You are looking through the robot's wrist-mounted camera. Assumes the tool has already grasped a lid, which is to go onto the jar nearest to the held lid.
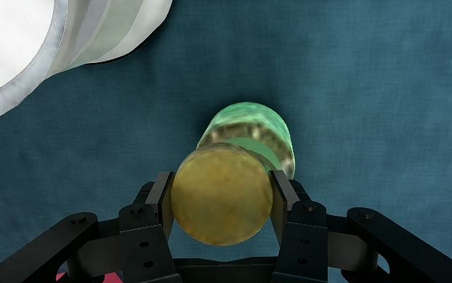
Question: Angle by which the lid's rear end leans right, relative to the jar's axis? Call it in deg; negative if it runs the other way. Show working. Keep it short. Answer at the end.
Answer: Leading end at (221, 188)
10 mm back along its center line: (221, 196)
If it were straight, that would be at (218, 200)
The difference has a component of 2.4 px right
At about 2.13 px/mm, that's 2.4 / 2.13 = 1.1 mm
Its rear end leans asin(1.1 / 10) = 6° that way, so its leading end points left
=> 6
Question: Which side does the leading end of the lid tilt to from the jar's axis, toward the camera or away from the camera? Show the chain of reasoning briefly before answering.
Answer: If it were straight, the lid would be seen about 36° from end-on
It's seen about 22° from end-on
Its rear end leans 36 - 22 = 14° toward the camera, so its leading end points away from the camera
=> Away
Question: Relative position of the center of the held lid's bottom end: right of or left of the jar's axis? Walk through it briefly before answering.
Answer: Leading end at (221, 188), jar at (240, 184)
Gap along the axis ≈ 9.0 mm
Pushed straight on, it lands at (224, 178)
Its miss has a component of 17.2 px left
Scale that way ≈ 1.91 px/mm
Offset = 17.2 / 1.91 = 9.0 mm
=> Left
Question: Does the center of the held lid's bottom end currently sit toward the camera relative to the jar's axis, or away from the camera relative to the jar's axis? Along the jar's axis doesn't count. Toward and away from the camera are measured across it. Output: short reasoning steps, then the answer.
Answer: Leading end at (221, 188), jar at (240, 184)
Gap along the axis ≈ 9.0 mm
Pushed straight on, it lands at (224, 178)
Its miss has a component of 2.5 px toward the camera
Scale that way ≈ 1.6 px/mm
Offset = 2.5 / 1.6 = 1.6 mm
=> Toward
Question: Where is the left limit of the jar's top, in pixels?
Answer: (201, 175)
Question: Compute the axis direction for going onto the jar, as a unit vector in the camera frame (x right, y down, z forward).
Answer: [0.14, -0.44, 0.89]
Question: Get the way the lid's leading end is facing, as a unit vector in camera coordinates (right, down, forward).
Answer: [-0.02, -0.24, 0.97]
